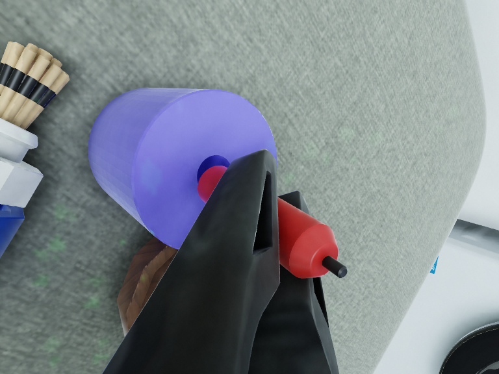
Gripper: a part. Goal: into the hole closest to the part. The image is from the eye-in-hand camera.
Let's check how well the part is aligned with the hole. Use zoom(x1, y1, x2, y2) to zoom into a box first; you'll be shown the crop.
zoom(100, 110, 360, 370)
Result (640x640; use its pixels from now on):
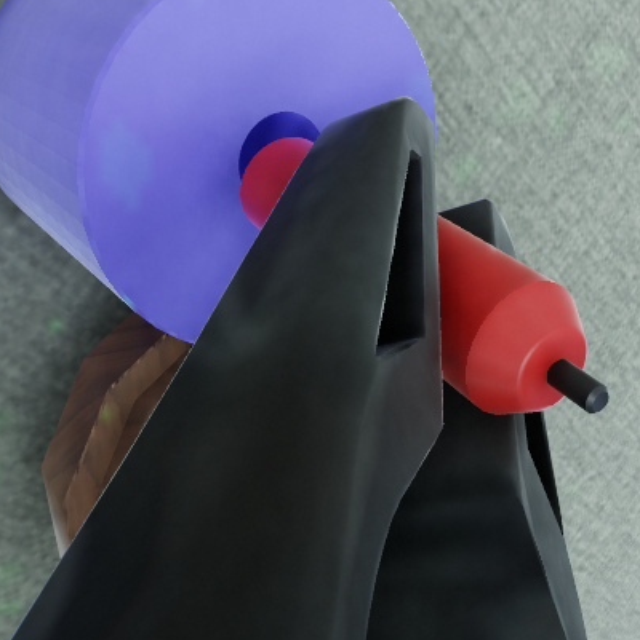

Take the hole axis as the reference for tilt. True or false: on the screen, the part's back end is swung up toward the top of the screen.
False

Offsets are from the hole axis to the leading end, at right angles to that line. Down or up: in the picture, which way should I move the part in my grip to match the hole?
up

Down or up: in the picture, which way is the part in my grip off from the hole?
down

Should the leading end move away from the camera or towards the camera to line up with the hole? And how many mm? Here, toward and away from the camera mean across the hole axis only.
away, 4 mm

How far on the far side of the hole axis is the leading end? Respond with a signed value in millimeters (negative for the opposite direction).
-4

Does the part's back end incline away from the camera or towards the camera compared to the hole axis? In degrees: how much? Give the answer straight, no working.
0°

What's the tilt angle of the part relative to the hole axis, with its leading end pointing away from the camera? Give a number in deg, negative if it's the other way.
0

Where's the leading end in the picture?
(285, 184)

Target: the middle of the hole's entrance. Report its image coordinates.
(282, 160)

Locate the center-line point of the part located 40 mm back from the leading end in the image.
(577, 385)

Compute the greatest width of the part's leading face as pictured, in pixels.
101 px

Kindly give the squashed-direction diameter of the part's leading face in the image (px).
84 px

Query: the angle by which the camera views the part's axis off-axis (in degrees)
34°

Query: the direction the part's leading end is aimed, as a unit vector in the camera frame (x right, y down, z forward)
[-0.54, -0.32, 0.78]

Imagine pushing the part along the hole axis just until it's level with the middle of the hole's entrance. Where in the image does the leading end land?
(243, 166)

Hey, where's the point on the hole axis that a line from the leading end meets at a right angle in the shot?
(325, 177)
